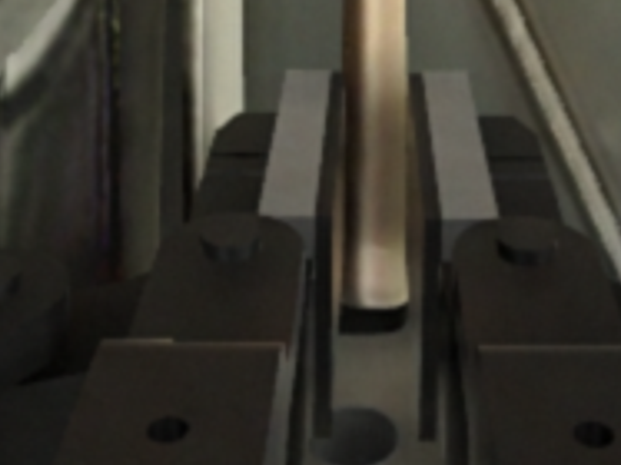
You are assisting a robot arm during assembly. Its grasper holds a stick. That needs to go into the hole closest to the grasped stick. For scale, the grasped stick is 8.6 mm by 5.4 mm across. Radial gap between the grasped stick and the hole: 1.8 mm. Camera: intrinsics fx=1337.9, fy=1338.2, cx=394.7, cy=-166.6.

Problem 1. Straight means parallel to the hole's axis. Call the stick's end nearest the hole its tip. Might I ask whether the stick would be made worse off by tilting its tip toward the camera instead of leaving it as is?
Yes
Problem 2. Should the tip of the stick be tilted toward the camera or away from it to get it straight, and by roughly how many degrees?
Away from the camera, 2°
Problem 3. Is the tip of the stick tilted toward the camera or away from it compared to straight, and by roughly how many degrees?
Toward the camera, 2°
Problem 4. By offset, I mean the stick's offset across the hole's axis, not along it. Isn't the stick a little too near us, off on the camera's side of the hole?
Yes
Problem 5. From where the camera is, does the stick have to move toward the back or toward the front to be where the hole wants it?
back
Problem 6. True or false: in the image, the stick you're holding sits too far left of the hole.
False
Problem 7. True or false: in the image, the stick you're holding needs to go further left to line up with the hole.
True
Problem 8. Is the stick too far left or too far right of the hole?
right
